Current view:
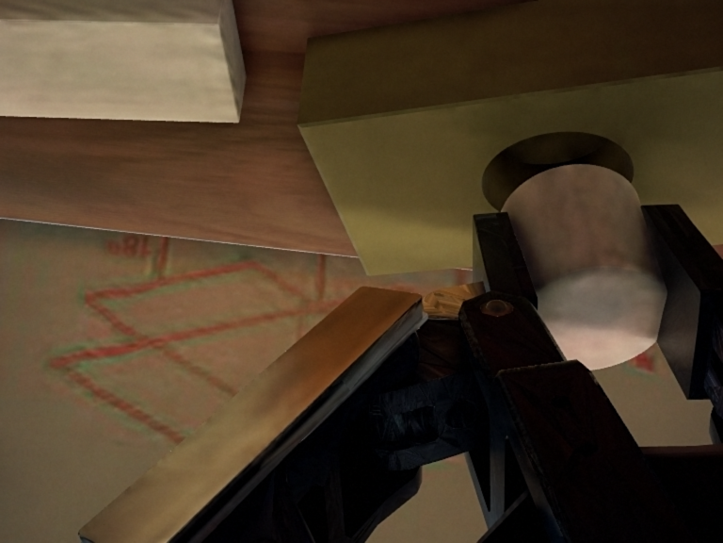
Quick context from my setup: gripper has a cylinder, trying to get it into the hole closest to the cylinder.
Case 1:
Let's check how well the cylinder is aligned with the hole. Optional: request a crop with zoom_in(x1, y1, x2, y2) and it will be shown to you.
zoom_in(303, 30, 723, 450)
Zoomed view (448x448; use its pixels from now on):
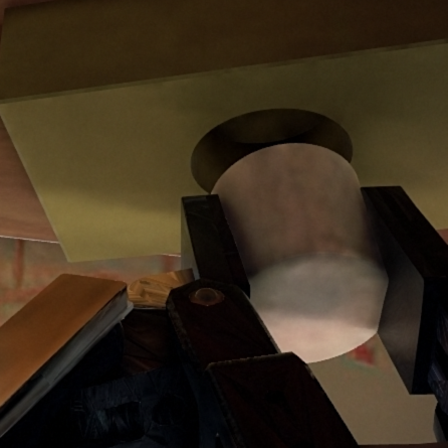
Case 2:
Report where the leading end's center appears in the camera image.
(282, 200)
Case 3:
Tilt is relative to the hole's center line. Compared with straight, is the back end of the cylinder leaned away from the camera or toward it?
Toward the camera
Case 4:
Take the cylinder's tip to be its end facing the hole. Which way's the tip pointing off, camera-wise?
Away from the camera.
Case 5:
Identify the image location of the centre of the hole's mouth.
(270, 160)
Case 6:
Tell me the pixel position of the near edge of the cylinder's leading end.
(275, 143)
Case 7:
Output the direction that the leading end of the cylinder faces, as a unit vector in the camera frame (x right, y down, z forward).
[0.01, -0.71, 0.71]
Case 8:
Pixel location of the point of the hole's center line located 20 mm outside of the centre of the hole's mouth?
(277, 243)
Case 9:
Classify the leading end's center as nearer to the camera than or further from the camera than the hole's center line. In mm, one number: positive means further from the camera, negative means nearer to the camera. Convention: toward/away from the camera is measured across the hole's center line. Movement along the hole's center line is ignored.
-0.4
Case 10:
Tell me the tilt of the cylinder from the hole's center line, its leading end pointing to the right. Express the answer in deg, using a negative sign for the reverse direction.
-5.6
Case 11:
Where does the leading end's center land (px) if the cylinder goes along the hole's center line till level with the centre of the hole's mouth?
(278, 158)
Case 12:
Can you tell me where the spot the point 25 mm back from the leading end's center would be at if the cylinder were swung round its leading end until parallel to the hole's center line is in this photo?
(293, 313)
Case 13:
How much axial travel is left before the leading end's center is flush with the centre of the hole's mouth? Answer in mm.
10.4 mm
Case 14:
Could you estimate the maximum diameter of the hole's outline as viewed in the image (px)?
163 px
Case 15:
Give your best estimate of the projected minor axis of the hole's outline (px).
96 px
